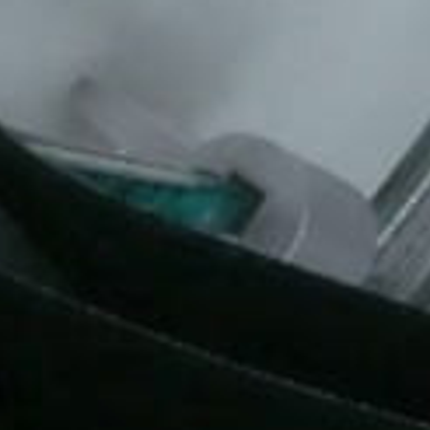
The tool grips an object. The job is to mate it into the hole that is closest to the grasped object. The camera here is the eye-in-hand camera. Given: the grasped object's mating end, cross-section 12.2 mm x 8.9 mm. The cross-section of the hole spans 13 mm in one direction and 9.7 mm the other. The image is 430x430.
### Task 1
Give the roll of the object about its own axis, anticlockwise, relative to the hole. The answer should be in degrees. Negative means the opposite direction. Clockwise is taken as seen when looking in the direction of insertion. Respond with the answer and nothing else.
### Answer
-3

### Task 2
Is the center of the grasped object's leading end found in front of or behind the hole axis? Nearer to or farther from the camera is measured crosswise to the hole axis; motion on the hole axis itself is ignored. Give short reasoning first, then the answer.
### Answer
Leading end at [217, 209], hole at [230, 209]
Gap along the axis ≈ 2.6 mm
Pushed straight in, it lands at [223, 211]
Its miss has a component of 6.1 px away from the viewer
Scale that way ≈ 4.68 px/mm
Offset = 6.1 / 4.68 = 1.3 mm
Answer: Behind

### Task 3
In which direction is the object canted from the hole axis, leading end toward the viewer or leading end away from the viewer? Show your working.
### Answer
If it were straight, the object would be seen about 29° from end-on
It's seen about 22° from end-on
Its back end leans 29 - 22 = 7° toward the viewer, so its leading end points away from the viewer
Answer: Away

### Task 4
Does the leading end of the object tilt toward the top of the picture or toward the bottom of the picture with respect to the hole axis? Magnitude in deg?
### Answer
5 degrees up
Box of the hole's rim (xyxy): [193, 168, 269, 251]
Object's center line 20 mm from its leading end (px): [172, 204]
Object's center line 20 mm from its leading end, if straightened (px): [163, 189]
